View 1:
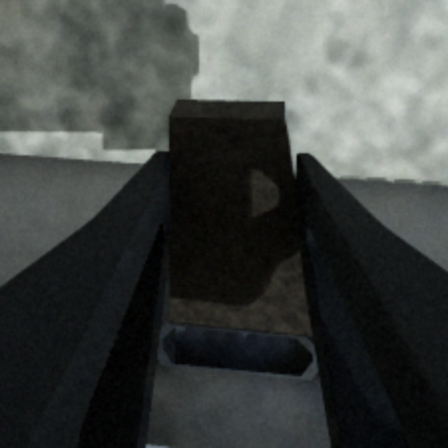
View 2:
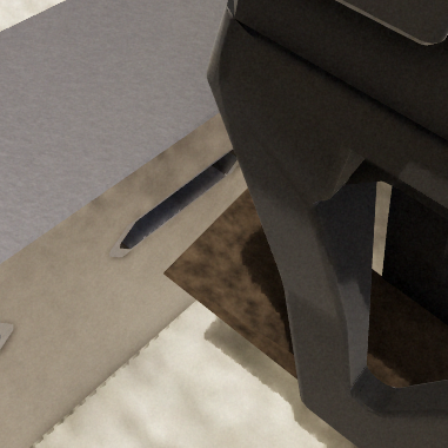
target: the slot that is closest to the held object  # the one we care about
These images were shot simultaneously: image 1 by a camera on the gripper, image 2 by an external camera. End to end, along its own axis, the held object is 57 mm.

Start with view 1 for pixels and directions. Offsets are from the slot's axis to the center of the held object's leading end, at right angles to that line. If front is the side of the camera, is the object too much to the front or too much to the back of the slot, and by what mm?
Too much to the back, 0.7 mm.
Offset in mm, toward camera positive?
-0.7 mm
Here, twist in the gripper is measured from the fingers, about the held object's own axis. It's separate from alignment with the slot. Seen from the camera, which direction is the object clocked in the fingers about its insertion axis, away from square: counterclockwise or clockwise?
clockwise
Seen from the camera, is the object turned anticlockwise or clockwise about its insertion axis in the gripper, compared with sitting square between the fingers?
Clockwise
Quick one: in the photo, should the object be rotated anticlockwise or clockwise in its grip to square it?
It should be rotated anticlockwise in its grip.
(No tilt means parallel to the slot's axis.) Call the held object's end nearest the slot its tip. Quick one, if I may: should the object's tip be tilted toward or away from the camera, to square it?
Away
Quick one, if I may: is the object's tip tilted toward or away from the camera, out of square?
Toward
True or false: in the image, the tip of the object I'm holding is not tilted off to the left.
True
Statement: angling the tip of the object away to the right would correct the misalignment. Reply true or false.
false
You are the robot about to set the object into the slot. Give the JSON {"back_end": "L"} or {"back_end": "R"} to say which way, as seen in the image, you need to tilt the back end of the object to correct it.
{"back_end": "R"}
